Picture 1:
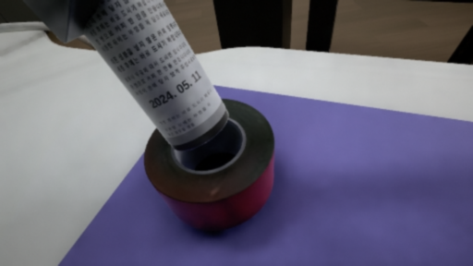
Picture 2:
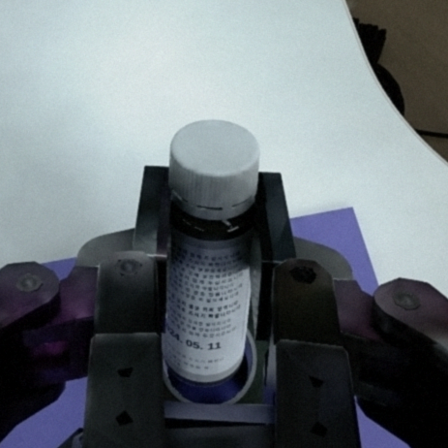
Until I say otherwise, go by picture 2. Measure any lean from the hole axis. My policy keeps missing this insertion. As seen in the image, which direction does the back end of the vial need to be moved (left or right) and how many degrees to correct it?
Left, 2.5 degrees
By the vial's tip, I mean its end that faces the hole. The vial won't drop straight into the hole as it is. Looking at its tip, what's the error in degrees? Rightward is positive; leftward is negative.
-2.5°
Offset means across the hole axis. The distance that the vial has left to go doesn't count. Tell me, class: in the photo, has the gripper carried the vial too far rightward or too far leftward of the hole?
It has carried it too far leftward.
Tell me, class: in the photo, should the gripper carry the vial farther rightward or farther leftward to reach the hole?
It should carry it farther rightward.
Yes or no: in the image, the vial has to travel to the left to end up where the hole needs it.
No
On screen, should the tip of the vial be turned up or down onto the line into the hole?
up
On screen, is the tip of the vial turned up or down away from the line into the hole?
down
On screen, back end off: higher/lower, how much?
Higher, 25.9°
